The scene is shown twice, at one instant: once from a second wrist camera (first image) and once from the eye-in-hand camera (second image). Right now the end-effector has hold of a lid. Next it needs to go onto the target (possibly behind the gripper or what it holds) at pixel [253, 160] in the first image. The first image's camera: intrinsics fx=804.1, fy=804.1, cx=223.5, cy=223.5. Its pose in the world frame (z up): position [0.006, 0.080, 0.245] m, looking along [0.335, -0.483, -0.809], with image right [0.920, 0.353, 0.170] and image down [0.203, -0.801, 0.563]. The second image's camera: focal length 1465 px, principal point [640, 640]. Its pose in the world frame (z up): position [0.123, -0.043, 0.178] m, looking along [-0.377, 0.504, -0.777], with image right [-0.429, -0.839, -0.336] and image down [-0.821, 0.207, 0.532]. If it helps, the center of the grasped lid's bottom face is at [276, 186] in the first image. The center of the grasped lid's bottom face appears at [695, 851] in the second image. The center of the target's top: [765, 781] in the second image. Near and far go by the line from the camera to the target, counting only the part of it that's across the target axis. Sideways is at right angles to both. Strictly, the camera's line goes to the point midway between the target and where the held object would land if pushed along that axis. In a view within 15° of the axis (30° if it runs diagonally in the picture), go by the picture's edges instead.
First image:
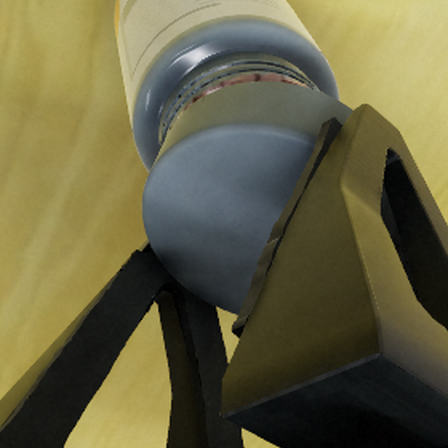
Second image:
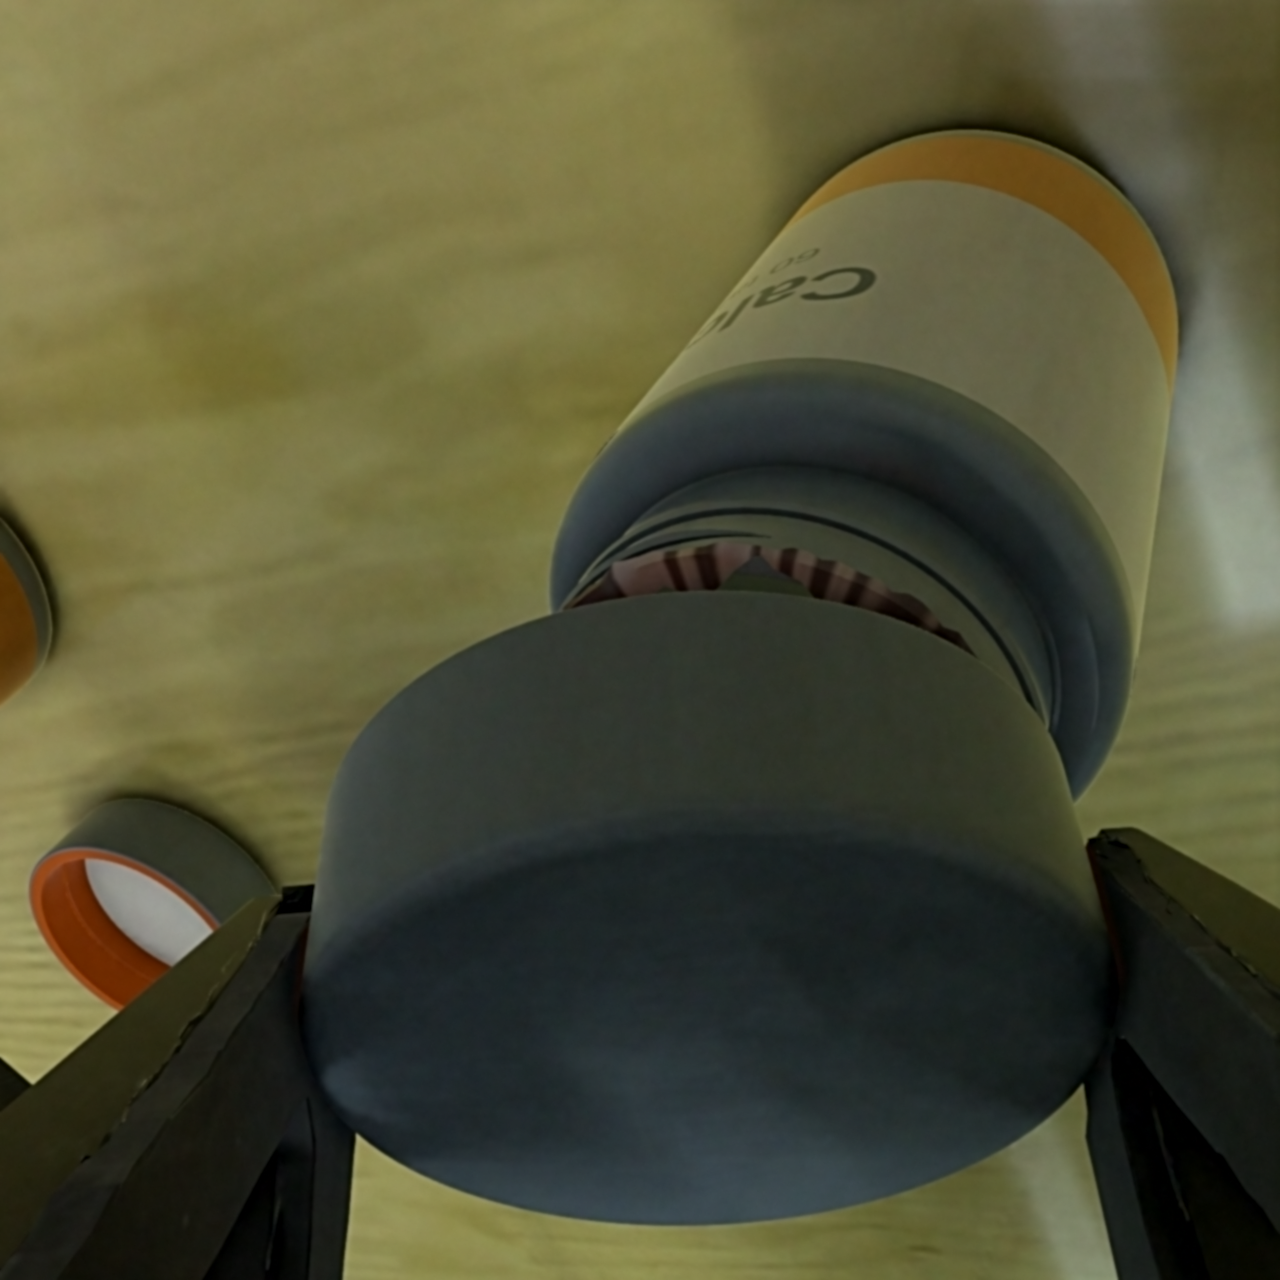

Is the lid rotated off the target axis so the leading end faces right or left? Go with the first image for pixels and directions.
right

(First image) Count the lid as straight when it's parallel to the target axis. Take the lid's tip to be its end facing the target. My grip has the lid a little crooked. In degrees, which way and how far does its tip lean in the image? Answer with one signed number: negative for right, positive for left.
-23.5°

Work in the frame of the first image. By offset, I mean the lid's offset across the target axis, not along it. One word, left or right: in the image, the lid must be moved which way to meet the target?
left

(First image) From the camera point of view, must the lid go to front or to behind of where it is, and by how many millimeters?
To front, 1.2 mm

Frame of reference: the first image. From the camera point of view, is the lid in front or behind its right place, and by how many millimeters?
Behind, 1.2 mm
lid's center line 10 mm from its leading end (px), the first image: [267, 216]
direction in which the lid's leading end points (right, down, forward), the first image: [0.23, -0.63, 0.74]
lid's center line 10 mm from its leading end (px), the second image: [703, 977]
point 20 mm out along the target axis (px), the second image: [682, 968]
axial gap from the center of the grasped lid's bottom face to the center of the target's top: 11.2 mm
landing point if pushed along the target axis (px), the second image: [741, 755]
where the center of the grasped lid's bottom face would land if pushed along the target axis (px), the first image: [265, 160]

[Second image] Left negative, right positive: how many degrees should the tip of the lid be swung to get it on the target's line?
23.2°

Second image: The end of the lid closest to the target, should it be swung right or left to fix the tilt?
It should be swung right.
